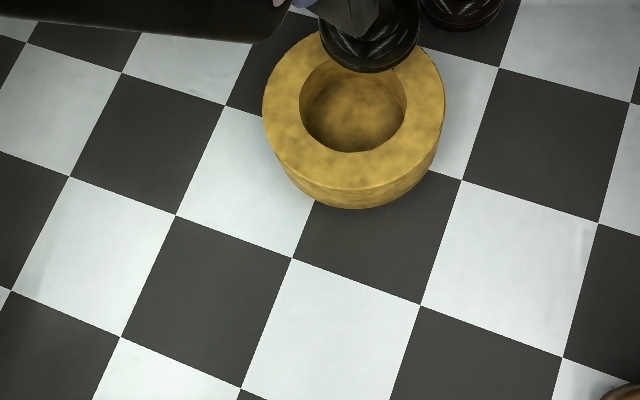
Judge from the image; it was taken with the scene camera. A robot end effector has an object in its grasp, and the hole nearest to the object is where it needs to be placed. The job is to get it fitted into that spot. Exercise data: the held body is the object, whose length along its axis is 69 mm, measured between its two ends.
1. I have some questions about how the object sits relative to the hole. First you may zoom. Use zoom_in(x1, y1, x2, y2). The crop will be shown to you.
zoom_in(240, 0, 510, 270)
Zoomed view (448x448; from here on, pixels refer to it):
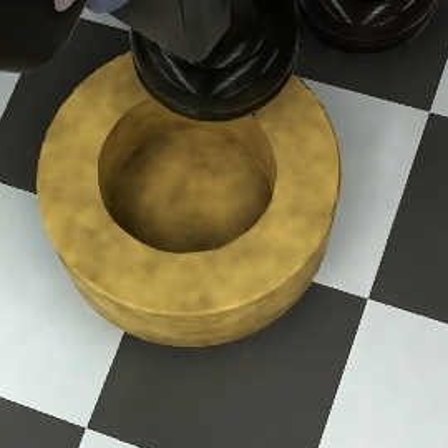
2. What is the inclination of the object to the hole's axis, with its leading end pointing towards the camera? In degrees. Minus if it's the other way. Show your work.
If it were straight, the object would be seen about 33° from end-on
It's seen about 29° from end-on
Its rear end leans 33 - 29 = 4° closer to the camera, so its leading end points farther from the camera
Answer: -4
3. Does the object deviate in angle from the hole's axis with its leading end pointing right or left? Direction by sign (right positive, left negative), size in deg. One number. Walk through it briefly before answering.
Leading end at [214, 48]
10 mm back along its center line: [213, 17]
If it were straight, that would be at [212, 12]
The difference has a component of 0.9 px right
At about 6.19 px/mm, that's 0.9 / 6.19 = 0.1 mm
Its rear end leans asin(0.1 / 10) = 1° that way, so its leading end points left
Answer: -1
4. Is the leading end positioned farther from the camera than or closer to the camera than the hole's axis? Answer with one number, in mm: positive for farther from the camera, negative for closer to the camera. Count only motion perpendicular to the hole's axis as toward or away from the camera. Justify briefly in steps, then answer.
Leading end at [214, 48], hole at [186, 169]
Gap along the axis ≈ 2.1 mm
Pushed straight in, it lands at [214, 55]
Its miss has a component of 110.6 px farther from the camera
Scale that way ≈ 5.17 px/mm
Offset = 110.6 / 5.17 = 21.4 mm
Answer: +21.4
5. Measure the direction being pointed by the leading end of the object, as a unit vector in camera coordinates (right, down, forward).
[0.09, 0.21, 0.97]
